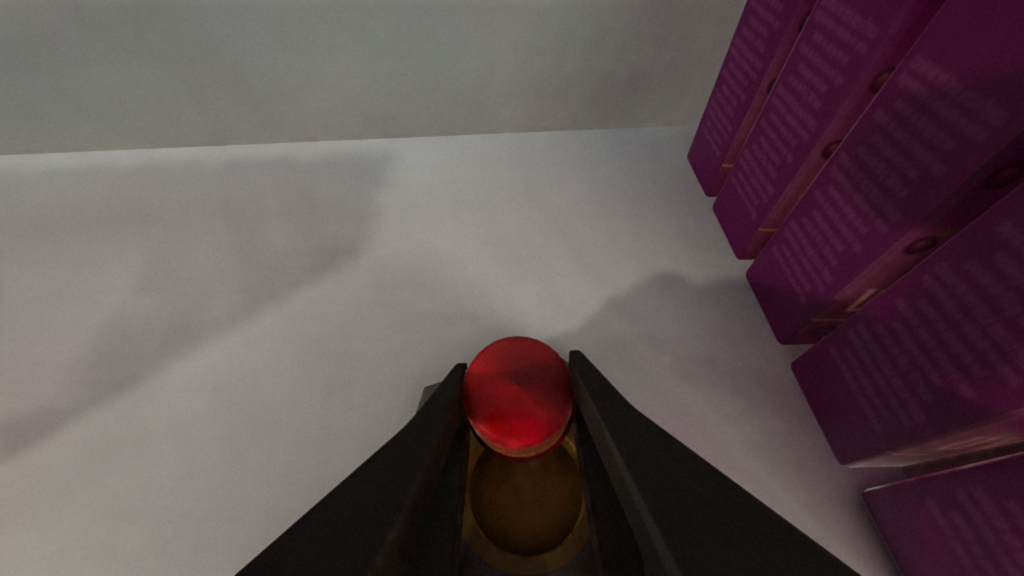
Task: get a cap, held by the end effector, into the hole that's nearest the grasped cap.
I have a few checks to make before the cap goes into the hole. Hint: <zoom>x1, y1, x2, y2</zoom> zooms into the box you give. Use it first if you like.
<zoom>280, 146, 710, 576</zoom>
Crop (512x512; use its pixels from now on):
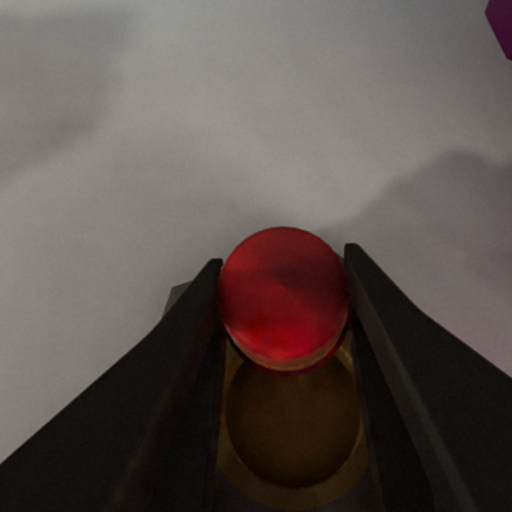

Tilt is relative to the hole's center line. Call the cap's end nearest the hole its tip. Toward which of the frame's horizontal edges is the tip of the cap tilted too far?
Toward the top edge

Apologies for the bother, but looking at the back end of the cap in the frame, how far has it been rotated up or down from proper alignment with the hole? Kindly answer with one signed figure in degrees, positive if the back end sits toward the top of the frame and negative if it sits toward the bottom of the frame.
-7°

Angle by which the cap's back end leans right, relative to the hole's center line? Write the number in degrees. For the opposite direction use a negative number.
-1

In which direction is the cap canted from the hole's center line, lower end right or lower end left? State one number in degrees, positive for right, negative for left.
1

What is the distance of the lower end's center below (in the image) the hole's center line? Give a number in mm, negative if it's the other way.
-20.1

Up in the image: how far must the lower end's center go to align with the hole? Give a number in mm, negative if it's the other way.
-20.1

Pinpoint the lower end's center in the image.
(285, 308)

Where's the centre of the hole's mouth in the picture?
(292, 398)

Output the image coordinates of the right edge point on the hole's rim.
(365, 397)

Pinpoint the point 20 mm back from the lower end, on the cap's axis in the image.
(283, 288)

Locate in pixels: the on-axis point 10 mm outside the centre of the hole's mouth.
(292, 390)

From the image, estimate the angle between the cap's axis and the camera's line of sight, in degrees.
12°

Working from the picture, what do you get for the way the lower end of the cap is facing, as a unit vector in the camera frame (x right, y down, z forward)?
[0.04, 0.49, 0.87]

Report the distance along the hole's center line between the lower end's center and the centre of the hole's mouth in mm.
Unclear from nearly end-on: probably 1 to 15 mm. A side view would help.

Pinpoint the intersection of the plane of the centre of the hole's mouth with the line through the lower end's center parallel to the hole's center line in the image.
(286, 317)
